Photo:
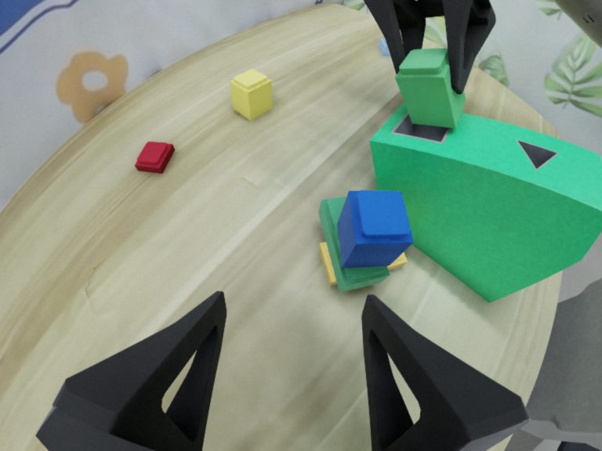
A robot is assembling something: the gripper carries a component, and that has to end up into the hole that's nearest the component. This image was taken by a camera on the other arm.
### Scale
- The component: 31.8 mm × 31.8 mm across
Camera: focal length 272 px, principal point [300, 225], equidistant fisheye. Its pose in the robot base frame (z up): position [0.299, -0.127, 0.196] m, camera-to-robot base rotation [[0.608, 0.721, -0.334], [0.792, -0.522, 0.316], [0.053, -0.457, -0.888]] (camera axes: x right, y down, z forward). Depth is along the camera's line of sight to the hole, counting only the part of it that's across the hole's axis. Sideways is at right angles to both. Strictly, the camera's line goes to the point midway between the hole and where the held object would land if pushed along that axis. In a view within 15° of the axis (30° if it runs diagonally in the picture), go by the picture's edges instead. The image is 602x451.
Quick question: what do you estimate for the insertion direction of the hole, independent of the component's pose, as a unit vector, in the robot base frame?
[0.41, 0.13, -0.90]
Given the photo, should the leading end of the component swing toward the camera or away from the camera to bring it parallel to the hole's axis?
toward
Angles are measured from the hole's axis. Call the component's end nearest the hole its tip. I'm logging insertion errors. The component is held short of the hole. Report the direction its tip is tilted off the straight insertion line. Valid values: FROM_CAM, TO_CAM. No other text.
FROM_CAM
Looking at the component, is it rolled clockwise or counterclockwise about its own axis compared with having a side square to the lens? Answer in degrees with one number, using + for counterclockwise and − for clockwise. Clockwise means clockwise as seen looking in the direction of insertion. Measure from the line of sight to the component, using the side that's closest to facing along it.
-25
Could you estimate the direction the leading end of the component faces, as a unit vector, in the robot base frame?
[0.45, 0.36, -0.82]
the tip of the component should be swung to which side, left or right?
left
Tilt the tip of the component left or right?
Left
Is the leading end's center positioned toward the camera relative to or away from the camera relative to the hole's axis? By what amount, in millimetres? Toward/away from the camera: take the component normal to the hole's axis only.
away, 9.6 mm
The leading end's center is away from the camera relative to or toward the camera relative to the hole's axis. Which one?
away
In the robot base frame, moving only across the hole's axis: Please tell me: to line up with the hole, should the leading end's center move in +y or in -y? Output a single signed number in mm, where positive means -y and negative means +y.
13.8
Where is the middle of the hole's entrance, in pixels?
[424, 124]
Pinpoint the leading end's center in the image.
[439, 112]
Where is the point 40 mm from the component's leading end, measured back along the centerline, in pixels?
[425, 61]
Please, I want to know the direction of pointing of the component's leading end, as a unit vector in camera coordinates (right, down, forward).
[0.51, 0.51, 0.69]
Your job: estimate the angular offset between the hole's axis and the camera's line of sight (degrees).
60 degrees
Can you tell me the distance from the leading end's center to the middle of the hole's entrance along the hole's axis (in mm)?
5.0 mm
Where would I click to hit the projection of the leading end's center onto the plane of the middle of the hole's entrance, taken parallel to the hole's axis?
[440, 118]
